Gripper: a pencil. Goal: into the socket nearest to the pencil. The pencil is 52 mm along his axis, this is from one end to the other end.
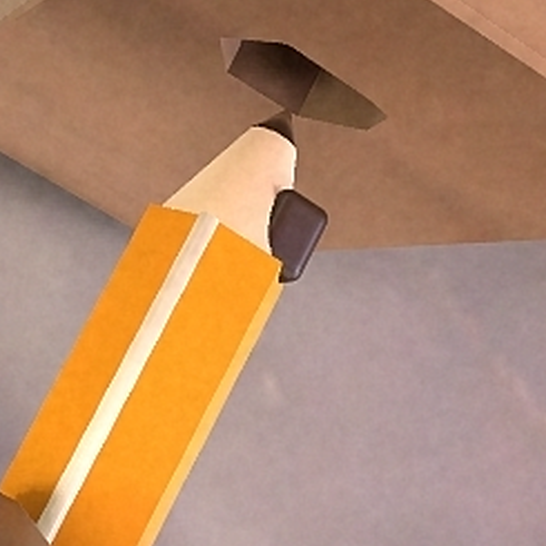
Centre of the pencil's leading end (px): (290, 106)
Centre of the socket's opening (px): (298, 84)
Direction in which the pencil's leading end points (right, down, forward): [0.46, -0.87, 0.16]
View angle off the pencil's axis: 69°
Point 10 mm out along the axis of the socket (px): (225, 228)
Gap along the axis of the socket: 1.4 mm
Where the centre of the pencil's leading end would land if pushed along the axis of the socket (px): (300, 86)
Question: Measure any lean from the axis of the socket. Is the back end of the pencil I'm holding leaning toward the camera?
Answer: Yes.
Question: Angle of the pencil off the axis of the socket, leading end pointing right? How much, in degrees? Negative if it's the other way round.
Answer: 1
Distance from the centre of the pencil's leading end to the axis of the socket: 0.3 mm
